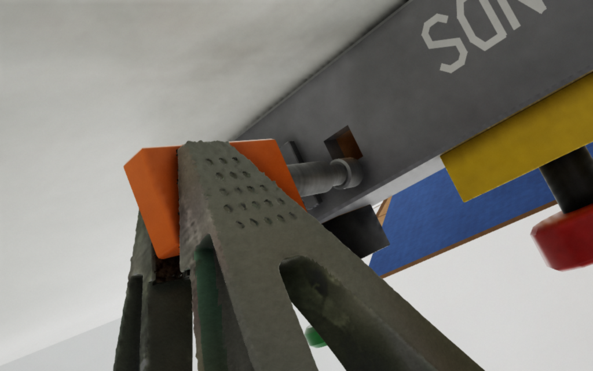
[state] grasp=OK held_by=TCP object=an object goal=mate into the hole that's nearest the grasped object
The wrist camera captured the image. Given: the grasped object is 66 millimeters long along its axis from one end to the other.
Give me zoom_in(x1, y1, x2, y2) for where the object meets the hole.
zoom_in(270, 100, 410, 240)
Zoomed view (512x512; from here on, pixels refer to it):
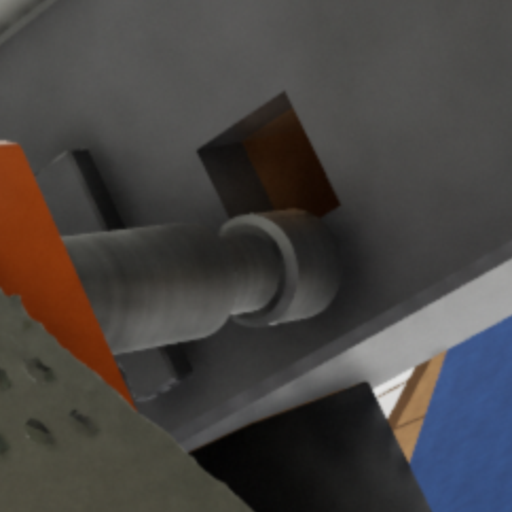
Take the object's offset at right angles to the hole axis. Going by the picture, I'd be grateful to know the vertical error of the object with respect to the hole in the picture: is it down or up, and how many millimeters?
Down, 6.7 mm
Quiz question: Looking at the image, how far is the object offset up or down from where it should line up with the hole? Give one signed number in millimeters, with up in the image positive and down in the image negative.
-6.7 mm
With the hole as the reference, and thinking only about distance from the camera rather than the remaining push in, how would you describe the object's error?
Closer to the camera than the target
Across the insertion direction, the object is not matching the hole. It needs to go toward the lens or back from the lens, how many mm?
Back from the lens, 1.9 mm.
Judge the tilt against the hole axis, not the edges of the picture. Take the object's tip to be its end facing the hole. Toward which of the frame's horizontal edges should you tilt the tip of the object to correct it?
Toward the top edge
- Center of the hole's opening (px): (267, 176)
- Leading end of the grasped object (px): (300, 263)
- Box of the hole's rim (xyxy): [196, 89, 341, 261]
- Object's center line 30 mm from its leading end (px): (30, 305)
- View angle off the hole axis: 35 degrees
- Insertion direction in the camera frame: [0.63, -0.16, 0.76]
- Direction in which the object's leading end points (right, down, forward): [0.64, -0.10, 0.77]
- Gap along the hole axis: 1.0 mm
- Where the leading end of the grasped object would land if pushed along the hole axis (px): (308, 261)
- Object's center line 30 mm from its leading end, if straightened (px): (35, 332)
